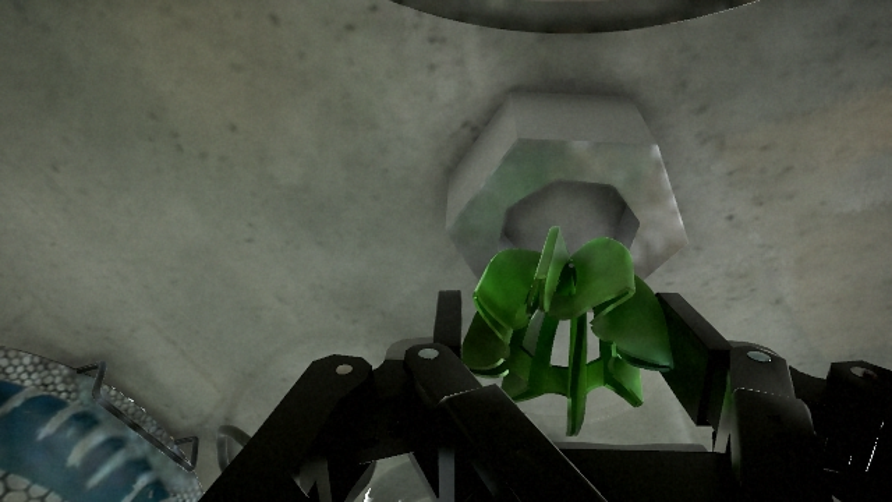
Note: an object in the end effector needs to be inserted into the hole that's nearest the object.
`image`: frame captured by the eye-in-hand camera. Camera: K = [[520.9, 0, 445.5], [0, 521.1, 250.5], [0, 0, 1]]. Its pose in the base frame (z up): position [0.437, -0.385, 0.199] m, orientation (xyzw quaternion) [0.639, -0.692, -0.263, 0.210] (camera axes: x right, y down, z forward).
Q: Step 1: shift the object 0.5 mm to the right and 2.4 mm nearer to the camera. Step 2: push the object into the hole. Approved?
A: No. Swing the object's tail end 10.8° to the right and 9.5° further from the camera, pivoting on its leading end. Then make that move, and slide it straight in.

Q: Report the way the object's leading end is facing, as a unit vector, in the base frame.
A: [-0.12, -0.22, -0.97]

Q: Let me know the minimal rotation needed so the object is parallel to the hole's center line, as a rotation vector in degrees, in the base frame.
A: [13, -7, 0]

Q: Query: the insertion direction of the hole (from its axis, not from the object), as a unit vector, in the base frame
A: [0.00, 0.00, -1.00]
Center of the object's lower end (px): (571, 265)
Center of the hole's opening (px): (566, 237)
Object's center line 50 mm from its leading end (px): (557, 363)
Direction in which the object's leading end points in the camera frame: [0.27, -0.53, 0.80]
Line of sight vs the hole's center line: 38.8°
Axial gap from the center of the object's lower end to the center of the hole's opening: 12.9 mm
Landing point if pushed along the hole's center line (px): (566, 243)
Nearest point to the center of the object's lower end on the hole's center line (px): (571, 260)
